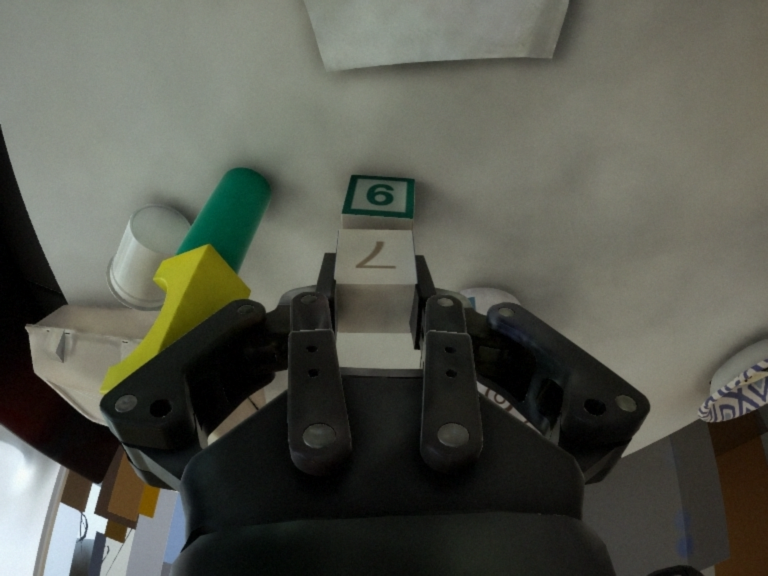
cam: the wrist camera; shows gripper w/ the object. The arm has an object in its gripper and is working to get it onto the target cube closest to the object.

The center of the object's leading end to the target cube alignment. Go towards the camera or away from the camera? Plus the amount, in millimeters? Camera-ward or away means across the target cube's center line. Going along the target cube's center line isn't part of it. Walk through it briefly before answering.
Leading end at (374, 255), target cube at (376, 242)
Gap along the axis ≈ 5.7 mm
Pushed straight on, it lands at (376, 246)
Its miss has a component of 4.0 px away from the camera
Scale that way ≈ 1.66 px/mm
Offset = 4.0 / 1.66 = 2.4 mm
Answer: 2.4 mm towards
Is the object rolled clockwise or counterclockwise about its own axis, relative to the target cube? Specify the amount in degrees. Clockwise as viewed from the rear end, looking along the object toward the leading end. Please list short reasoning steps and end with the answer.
Across its leading end, its midline runs from (339, 255) to (409, 256)
Matched to the target cube, that would run from (339, 255) to (409, 256)
So it's rolled about 0°
Answer: 0°
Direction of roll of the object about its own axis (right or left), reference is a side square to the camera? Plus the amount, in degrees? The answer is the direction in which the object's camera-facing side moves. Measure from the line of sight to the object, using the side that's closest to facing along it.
1° right
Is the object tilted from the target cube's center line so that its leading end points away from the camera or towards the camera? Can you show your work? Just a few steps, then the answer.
Leading end at (374, 255)
30 mm back along its center line: (374, 310)
If it were straight, that would be at (367, 311)
The difference has a component of 1.6 px towards the camera
At about 1.59 px/mm, that's 1.6 / 1.59 = 1.0 mm
Its rear end leans asin(1.0 / 30) = 2° that way, so its leading end points away from the camera
Answer: Away
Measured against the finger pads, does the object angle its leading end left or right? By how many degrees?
0°
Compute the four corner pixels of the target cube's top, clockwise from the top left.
(340, 213), (414, 218), (408, 269), (343, 264)
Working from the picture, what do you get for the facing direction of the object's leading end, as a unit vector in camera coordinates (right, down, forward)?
[-0.02, -0.74, 0.67]
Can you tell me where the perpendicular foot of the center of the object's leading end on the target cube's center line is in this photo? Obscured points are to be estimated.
(375, 251)
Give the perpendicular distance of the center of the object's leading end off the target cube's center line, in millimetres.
2.4
